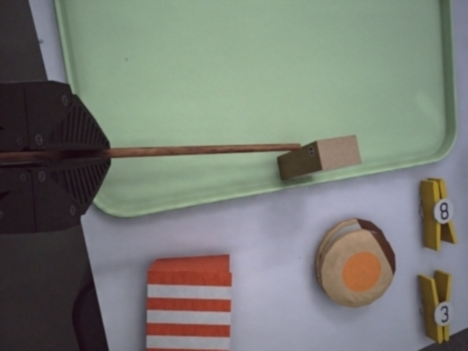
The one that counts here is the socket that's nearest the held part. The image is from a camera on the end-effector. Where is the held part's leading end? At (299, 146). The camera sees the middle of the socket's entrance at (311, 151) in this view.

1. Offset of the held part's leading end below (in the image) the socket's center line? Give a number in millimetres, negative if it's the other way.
-4.3

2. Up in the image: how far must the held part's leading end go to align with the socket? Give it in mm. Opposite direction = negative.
-4.3

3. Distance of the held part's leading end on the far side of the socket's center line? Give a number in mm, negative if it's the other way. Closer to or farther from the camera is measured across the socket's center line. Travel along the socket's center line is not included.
-8.6

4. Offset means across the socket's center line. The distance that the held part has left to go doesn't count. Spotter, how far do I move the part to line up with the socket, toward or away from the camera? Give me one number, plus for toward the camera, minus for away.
-8.6 mm

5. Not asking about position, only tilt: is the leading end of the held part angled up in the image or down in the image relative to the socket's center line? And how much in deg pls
Down, 6°

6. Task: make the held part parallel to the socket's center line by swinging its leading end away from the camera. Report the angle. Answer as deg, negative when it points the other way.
-1
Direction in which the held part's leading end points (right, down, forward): [0.95, -0.06, 0.32]
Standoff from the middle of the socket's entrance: 13.7 mm
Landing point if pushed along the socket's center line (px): (316, 144)
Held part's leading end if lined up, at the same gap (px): (295, 153)
